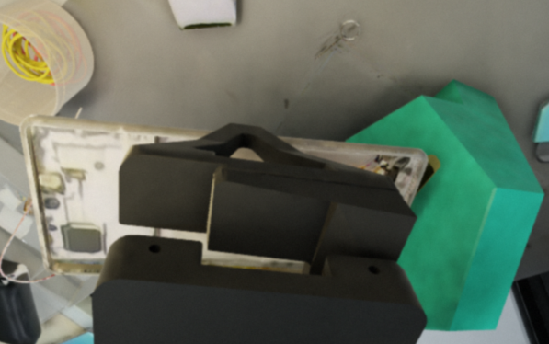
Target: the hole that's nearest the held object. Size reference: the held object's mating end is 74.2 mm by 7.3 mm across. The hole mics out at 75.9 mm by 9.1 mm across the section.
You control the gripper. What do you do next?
Swing the held object's tail end 12.9 degrees towards the camera, pivoting on its leading end. Turn it 12.7 degrees clockwise, as seen from its tail end. Move the held object 1.0 mm up in the image and 21.3 mm away from the camera. Then guide it straight in.
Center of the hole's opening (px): (386, 217)
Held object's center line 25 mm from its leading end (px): (351, 218)
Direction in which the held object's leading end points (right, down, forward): [0.99, 0.06, 0.15]
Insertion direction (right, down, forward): [0.92, 0.09, 0.37]
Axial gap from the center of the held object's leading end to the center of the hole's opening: 8.6 mm
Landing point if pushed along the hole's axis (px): (416, 222)
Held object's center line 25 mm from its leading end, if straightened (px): (358, 217)
